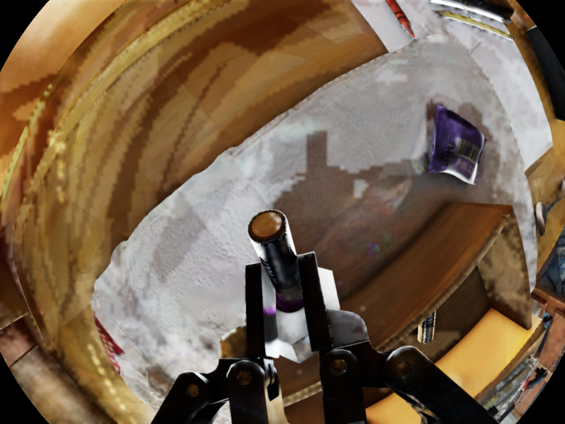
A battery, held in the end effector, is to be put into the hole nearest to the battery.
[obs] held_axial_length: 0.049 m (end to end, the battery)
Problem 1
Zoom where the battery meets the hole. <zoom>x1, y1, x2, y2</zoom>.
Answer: <zoom>210, 180, 360, 330</zoom>
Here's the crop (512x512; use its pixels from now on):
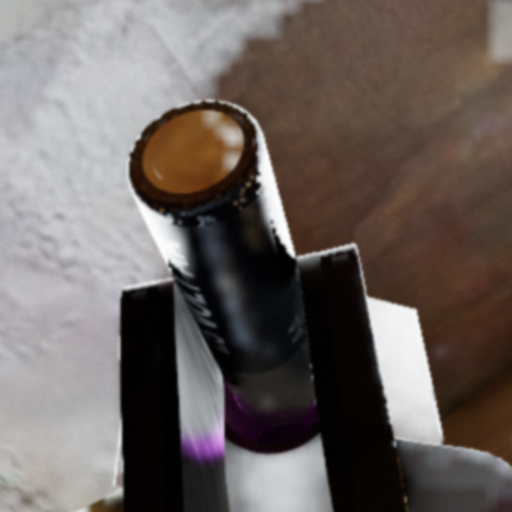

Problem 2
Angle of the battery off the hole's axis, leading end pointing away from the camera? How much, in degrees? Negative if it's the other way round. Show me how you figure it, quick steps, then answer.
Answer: If it were straight, the battery would be seen about 36° from end-on
It's seen about 26° from end-on
Its rear end leans 36 - 26 = 10° towards the camera, so its leading end points away from the camera
=> 10

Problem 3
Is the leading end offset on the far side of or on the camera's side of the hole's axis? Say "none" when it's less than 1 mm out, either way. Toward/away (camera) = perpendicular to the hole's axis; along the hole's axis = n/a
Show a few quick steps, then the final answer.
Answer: Leading end at (280, 384), hole at (273, 396)
Gap along the axis ≈ 1.5 mm
Pushed straight in, it lands at (282, 390)
Its miss has a component of 3.9 px away from the camera
Scale that way ≈ 5.59 px/mm
Offset = 3.9 / 5.59 = 0.7 mm
=> none
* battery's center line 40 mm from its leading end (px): (227, 214)
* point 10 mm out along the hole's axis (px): (262, 355)
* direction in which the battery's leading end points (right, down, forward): [0.17, 0.72, 0.68]
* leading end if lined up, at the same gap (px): (271, 390)
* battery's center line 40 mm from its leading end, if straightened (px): (228, 168)
